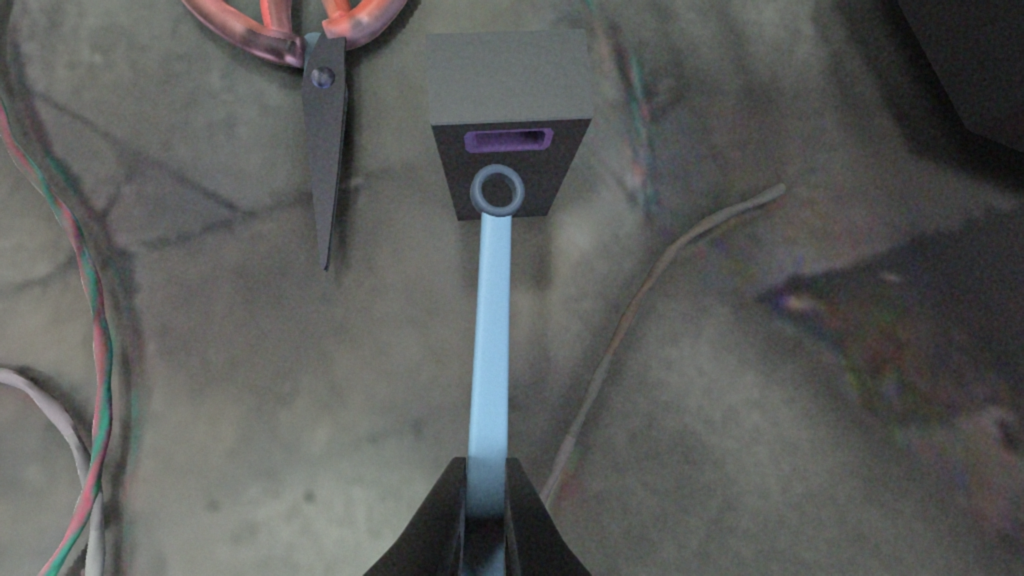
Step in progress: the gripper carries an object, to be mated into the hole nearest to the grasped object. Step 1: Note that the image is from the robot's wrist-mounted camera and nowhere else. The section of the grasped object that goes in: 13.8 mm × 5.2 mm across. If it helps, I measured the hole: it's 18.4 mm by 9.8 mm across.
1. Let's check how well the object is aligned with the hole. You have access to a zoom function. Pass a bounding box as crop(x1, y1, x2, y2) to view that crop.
crop(370, 100, 660, 390)
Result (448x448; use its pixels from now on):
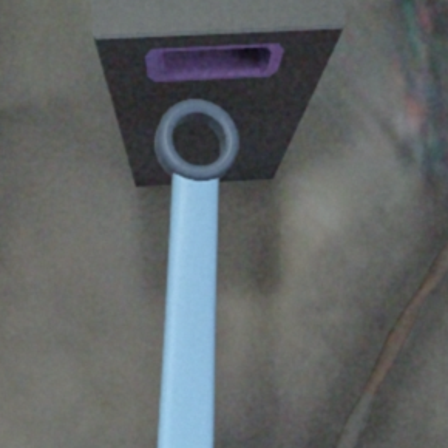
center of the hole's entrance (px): [213, 63]
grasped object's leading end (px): [198, 102]
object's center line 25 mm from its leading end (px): [192, 250]
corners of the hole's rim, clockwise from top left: [157, 52], [272, 46], [265, 74], [159, 79]
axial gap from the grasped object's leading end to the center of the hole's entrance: 6 mm
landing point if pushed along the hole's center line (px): [196, 70]
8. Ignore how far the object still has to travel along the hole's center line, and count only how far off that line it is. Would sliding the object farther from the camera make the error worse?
Yes
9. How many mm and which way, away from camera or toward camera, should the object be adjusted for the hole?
2 mm toward the camera.
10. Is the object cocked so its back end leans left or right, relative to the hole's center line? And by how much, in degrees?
6° left
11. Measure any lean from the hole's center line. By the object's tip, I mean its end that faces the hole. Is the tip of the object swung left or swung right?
It's swung right.
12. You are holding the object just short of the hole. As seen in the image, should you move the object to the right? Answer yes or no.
Yes
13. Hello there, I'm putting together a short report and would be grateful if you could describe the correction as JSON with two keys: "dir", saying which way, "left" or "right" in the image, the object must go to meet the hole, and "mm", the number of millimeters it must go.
{"dir": "right", "mm": 3}
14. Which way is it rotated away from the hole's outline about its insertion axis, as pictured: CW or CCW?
CW
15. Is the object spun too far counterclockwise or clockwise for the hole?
Clockwise
